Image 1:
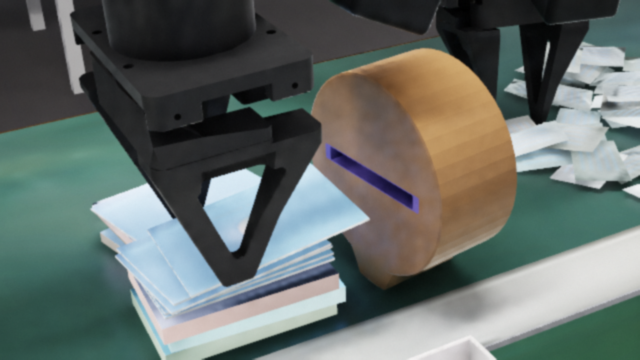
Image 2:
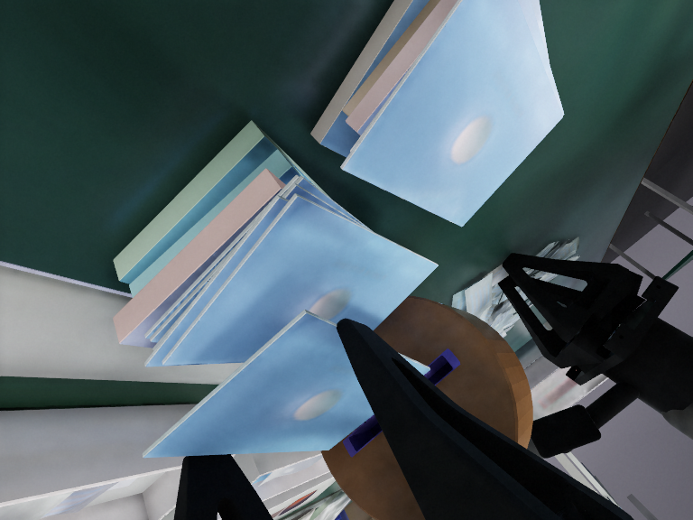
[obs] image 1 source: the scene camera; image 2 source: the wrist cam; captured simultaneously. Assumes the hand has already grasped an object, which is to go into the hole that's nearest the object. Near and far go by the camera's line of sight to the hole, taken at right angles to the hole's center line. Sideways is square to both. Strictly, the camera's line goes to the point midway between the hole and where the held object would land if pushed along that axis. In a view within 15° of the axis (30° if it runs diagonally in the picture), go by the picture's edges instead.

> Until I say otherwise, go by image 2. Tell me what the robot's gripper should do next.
Tilt the object's tail end 9 degrees toward the bottom of the picture and 5 degrees away from the viewer, pivoting on its leading end. Then push it straight in.
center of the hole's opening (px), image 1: (369, 176)
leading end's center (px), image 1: (338, 190)
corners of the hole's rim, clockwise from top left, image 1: (330, 146), (412, 195), (412, 209), (330, 159)
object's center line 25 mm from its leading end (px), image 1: (291, 210)
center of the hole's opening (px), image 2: (397, 405)
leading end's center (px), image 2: (377, 409)
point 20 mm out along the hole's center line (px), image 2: (377, 410)
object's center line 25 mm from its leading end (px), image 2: (347, 405)
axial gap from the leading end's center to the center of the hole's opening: 18.4 mm
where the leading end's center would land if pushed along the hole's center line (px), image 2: (396, 404)
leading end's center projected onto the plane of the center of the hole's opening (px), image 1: (370, 177)
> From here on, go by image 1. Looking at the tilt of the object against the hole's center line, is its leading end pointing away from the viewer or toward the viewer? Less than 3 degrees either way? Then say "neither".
toward
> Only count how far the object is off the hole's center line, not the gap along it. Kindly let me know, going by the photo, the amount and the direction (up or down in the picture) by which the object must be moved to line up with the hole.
Up, 0.7 mm
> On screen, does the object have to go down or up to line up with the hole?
Up
